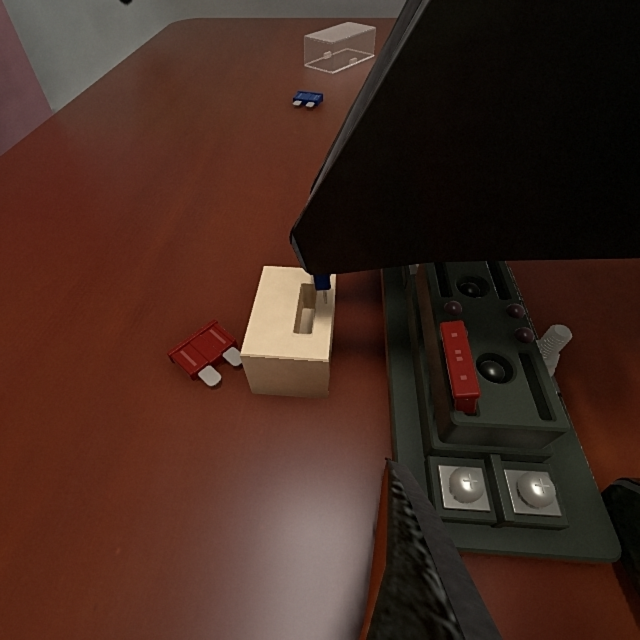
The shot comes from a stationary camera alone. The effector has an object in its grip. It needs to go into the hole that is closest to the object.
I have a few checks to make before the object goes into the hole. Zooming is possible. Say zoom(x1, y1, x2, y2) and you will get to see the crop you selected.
zoom(240, 250, 380, 390)
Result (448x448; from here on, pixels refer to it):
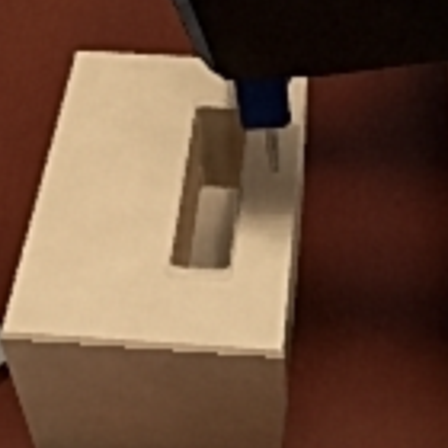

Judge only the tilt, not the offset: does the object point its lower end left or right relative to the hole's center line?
right

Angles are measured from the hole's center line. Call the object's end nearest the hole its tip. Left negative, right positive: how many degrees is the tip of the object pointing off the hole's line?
6.3°

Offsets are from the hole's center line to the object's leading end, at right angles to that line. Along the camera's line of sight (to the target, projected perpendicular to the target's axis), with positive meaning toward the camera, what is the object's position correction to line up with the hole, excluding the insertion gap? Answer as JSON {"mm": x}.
{"mm": 4.6}

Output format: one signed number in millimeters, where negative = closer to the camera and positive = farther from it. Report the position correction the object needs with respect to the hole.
-4.6

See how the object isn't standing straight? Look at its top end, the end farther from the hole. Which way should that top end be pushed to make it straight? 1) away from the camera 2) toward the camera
2

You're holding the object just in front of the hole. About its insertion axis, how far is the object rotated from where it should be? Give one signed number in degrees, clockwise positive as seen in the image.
-4.9°

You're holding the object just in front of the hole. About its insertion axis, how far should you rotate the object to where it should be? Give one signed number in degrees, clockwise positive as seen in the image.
+4.9°

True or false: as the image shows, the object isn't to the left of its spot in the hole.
True

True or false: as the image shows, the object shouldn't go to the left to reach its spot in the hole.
False
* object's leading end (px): [275, 127]
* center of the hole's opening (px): [211, 183]
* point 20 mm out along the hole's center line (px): [202, 13]
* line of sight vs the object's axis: 51.1 deg
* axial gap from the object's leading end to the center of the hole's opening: 2.2 mm
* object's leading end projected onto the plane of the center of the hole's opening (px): [274, 144]
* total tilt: 9.6 deg
